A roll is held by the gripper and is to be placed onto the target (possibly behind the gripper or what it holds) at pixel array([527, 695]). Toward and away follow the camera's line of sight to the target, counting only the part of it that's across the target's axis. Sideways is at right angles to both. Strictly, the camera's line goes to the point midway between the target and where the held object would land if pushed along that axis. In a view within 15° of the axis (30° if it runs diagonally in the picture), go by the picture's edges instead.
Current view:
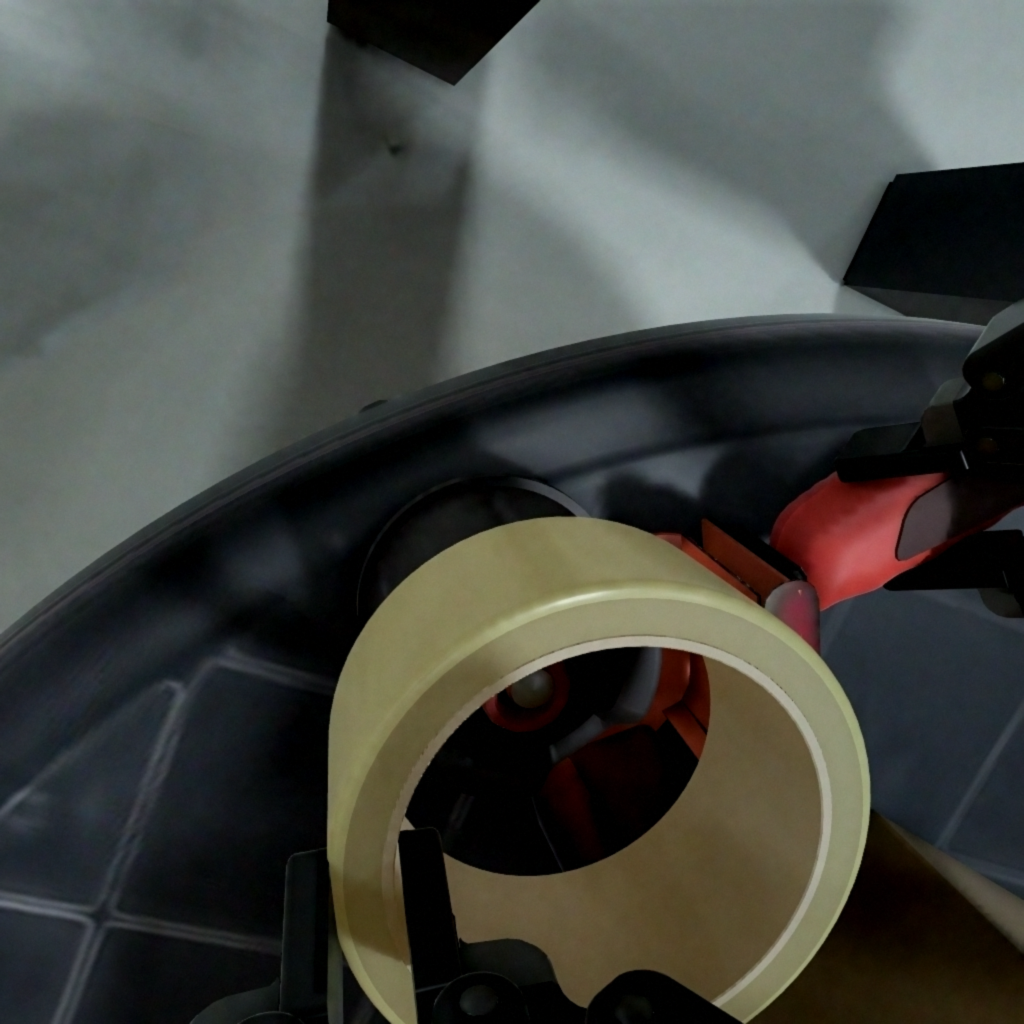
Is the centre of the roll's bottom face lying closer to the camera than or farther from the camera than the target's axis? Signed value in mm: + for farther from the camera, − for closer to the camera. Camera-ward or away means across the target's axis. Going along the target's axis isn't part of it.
-4.5
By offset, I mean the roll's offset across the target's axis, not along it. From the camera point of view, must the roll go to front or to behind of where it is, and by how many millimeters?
To behind, 4.5 mm
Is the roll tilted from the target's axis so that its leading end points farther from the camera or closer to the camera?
Farther
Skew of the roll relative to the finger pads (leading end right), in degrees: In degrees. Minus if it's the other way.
0
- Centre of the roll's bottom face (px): (551, 725)
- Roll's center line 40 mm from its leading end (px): (603, 826)
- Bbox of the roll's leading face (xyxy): [331, 516, 752, 915]
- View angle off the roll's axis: 30°
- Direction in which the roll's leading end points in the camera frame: [-0.19, -0.23, 0.95]
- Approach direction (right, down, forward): [-0.22, -0.30, 0.93]
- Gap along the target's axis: 22.9 mm
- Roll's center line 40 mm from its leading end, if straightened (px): (607, 841)
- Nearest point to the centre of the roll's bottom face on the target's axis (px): (550, 744)
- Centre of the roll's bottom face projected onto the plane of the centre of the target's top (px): (527, 677)
